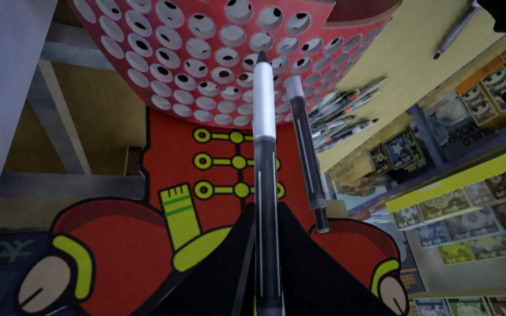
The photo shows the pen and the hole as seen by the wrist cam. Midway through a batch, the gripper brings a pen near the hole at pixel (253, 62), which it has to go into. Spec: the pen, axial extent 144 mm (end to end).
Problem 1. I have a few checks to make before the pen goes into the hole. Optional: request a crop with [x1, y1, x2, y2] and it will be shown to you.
[210, 0, 320, 110]
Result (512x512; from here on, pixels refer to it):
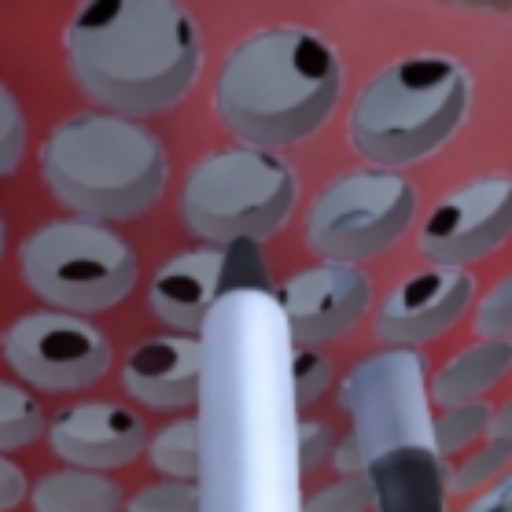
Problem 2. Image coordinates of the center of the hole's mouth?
(202, 292)
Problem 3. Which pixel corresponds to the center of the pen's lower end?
(242, 243)
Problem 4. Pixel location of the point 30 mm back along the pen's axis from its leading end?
(247, 441)
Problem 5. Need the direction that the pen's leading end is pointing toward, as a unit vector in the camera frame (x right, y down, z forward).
[0.00, -0.90, 0.43]
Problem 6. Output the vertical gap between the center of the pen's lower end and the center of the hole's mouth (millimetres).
2.9 mm
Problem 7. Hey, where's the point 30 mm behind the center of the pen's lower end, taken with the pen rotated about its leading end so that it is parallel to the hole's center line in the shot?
(277, 435)
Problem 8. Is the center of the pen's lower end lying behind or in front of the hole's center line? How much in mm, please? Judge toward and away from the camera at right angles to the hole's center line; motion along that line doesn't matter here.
in front, 9.2 mm
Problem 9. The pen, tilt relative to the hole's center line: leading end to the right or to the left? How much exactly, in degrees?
right, 6°
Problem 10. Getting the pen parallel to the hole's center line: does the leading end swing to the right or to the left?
left
